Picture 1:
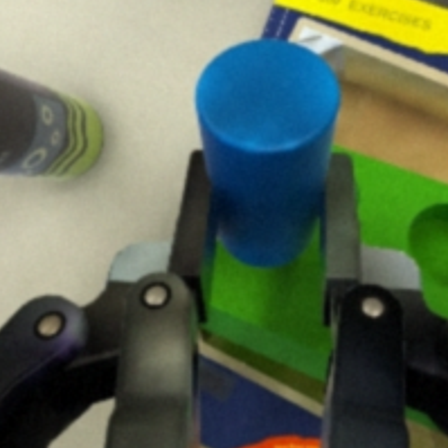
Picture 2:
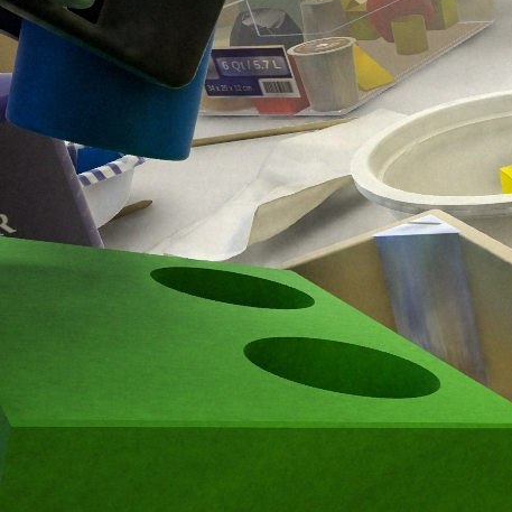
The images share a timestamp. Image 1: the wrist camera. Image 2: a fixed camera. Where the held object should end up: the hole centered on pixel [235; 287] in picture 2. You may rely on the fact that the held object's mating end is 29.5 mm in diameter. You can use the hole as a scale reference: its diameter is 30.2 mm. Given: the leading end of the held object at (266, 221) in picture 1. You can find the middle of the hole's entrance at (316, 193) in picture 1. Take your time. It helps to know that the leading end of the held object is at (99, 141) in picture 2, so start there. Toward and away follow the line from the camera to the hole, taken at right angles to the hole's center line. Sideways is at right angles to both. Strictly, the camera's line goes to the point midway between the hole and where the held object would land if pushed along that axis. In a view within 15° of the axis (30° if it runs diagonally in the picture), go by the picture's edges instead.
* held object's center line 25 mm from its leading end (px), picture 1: (266, 177)
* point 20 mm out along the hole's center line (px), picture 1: (321, 163)
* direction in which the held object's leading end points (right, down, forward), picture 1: [-0.01, 0.53, 0.85]
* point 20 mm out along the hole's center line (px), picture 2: (255, 185)
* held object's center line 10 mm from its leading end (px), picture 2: (111, 85)
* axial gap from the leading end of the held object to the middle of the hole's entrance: 22.1 mm
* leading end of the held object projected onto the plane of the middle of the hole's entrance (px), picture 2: (77, 262)
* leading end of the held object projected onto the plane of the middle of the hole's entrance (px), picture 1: (266, 250)
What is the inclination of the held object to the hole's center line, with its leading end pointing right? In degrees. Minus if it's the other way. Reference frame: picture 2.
-1
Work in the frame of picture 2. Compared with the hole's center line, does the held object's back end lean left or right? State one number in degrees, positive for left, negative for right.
-1
